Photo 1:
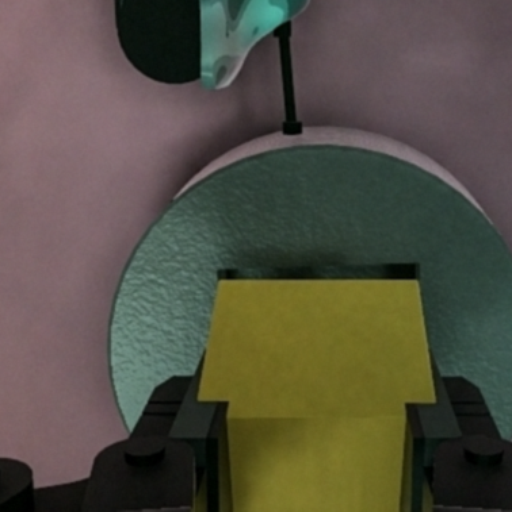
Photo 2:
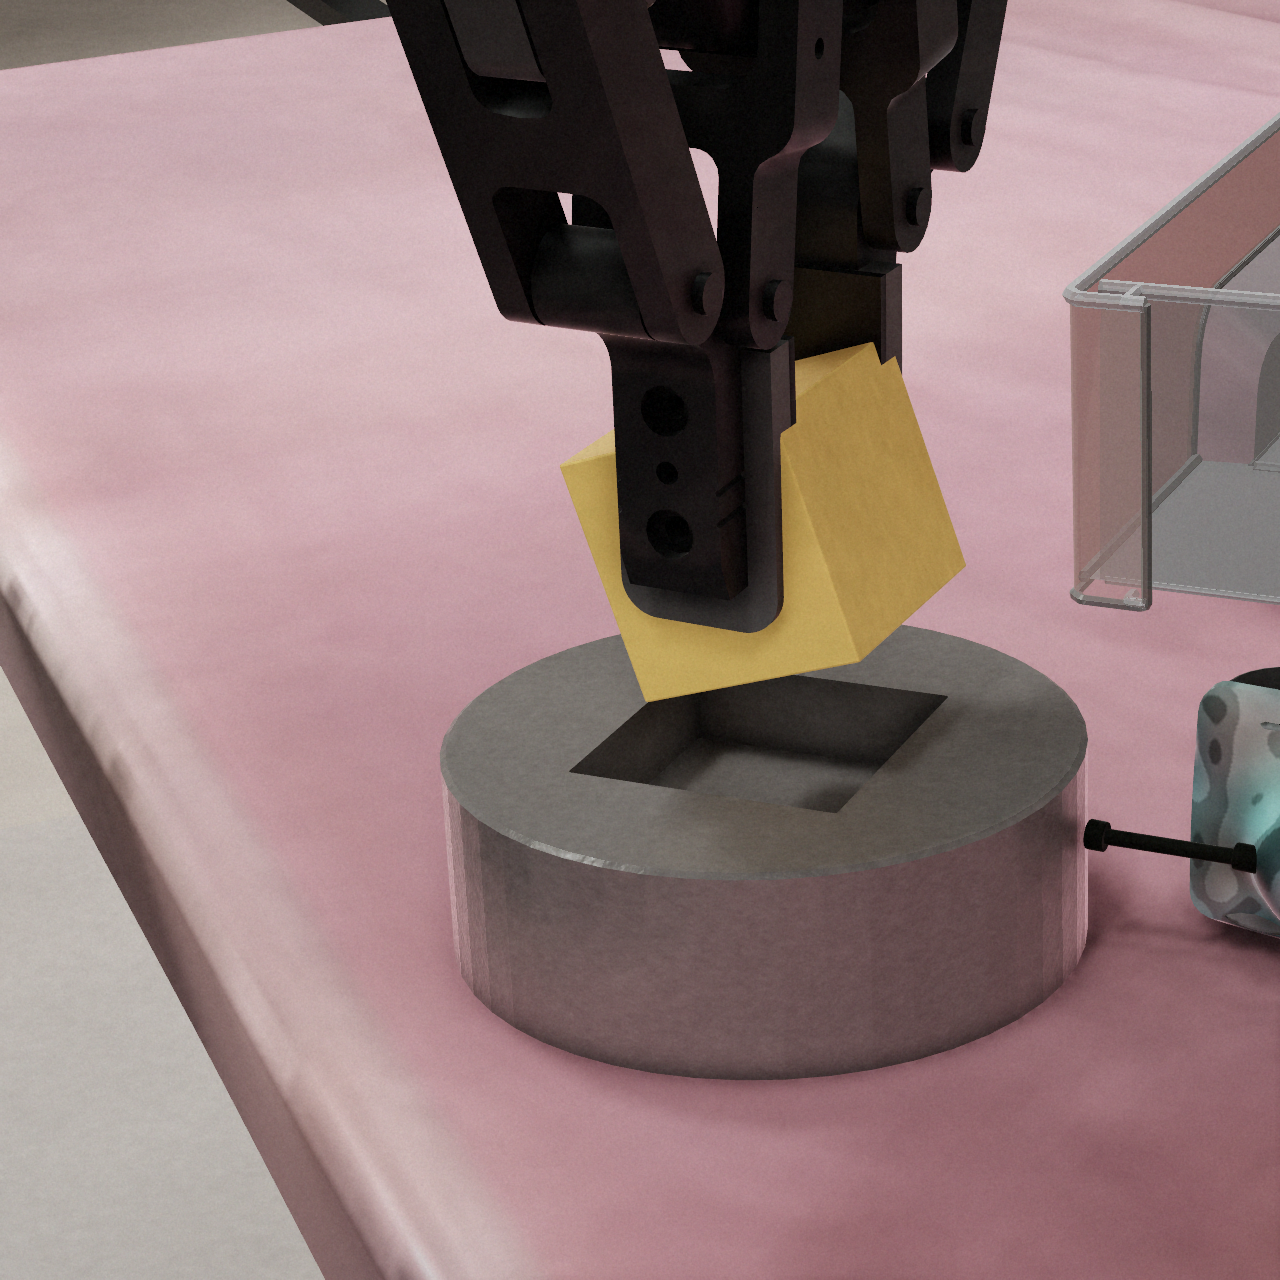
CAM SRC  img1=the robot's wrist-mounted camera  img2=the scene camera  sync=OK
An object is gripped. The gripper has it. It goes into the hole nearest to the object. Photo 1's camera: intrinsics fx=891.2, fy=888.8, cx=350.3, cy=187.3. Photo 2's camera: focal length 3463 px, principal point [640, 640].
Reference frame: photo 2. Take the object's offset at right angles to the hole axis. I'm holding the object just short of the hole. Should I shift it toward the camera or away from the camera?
I should shift it away from the camera.

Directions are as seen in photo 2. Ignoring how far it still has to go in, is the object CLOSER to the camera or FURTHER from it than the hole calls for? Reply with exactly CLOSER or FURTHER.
CLOSER

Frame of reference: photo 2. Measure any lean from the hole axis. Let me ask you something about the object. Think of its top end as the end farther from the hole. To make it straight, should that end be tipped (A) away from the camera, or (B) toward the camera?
B

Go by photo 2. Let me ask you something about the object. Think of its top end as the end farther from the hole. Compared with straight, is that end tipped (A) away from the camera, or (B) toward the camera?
A

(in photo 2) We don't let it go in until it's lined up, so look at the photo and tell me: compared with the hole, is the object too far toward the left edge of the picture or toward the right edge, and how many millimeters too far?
Toward the right edge, 6.5 mm

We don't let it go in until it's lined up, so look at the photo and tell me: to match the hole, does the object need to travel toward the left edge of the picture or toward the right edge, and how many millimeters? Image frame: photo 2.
Toward the left edge, 6.5 mm

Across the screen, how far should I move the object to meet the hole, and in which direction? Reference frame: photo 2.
6.5 mm to the left

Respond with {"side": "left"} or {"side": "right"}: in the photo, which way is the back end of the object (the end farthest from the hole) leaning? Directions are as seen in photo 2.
{"side": "left"}

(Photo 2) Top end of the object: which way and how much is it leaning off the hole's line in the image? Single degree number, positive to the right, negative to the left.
-17°

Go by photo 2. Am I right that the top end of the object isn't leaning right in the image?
Yes
